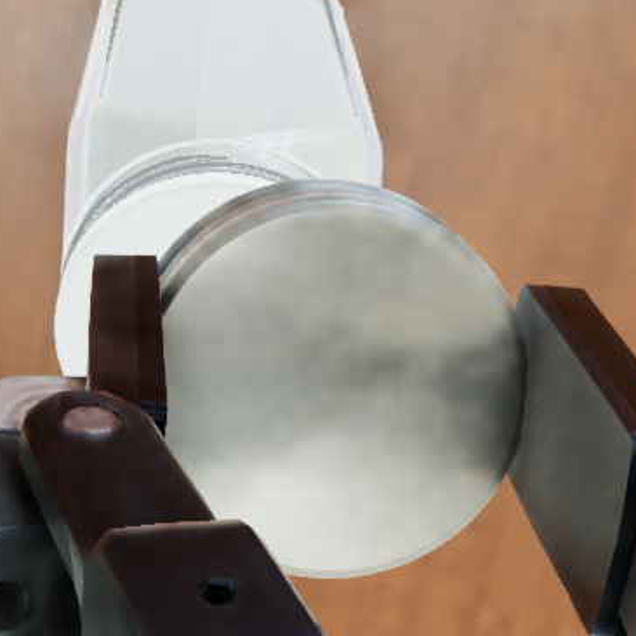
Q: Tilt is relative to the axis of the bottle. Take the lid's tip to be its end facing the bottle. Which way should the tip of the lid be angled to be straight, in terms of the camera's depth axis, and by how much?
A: Toward the camera, 15.4°
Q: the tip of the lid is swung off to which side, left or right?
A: left
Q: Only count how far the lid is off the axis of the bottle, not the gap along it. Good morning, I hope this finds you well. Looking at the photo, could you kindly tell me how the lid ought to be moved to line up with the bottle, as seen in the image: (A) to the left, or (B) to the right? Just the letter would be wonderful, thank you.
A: A
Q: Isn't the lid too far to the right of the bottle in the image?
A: Yes
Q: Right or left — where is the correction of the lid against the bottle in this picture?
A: Left
